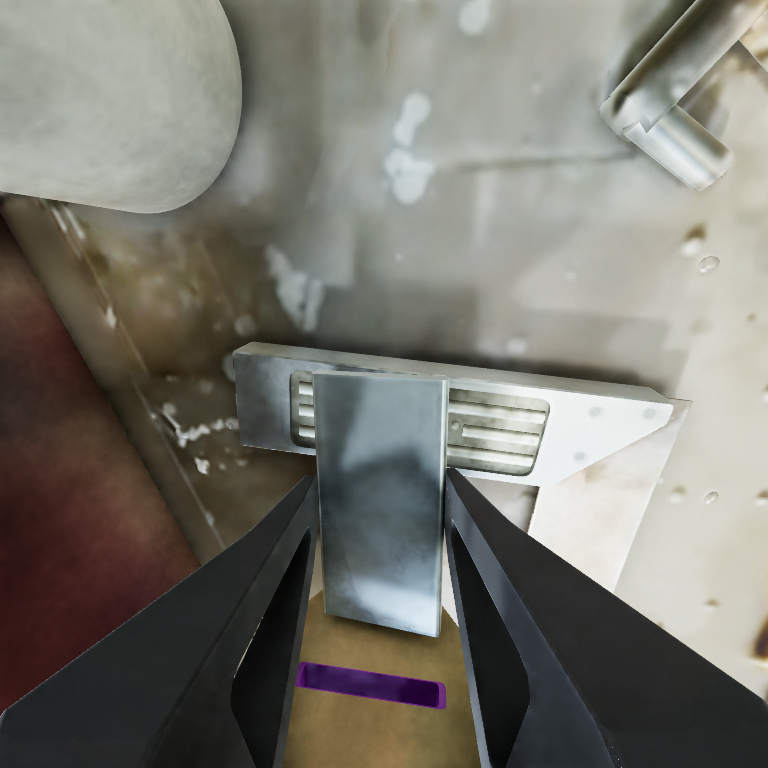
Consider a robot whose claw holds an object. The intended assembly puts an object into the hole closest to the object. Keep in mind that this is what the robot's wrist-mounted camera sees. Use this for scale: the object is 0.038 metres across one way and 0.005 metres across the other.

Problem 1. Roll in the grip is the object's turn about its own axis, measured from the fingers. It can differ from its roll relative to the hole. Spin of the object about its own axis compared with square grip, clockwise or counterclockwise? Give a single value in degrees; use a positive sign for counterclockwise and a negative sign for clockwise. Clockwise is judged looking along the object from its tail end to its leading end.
-15
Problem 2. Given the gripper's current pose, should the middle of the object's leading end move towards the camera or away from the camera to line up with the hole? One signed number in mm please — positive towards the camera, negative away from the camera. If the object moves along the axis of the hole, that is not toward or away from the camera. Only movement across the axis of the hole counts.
16.8
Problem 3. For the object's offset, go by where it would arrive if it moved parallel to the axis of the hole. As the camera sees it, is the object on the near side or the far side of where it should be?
the far side
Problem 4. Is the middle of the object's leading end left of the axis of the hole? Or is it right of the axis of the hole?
right
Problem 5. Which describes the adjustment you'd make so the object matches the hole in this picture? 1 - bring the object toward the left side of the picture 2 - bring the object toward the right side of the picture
1
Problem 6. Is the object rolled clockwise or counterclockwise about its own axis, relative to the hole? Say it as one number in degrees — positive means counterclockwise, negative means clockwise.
-8
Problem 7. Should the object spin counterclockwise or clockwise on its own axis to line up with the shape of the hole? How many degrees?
counterclockwise, 8°
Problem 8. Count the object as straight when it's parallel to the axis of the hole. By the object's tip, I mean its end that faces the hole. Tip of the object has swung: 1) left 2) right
2
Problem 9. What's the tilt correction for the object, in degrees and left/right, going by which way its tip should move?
4° left
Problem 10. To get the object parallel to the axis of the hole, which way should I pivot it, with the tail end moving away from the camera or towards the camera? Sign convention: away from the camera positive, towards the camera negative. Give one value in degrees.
-5
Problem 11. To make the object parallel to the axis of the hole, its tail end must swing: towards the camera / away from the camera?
towards
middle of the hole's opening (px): (369, 684)
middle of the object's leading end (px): (381, 618)
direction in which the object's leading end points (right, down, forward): [0.01, 0.97, 0.23]
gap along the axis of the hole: 5.0 mm
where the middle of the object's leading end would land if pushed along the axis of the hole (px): (380, 630)
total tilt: 6°
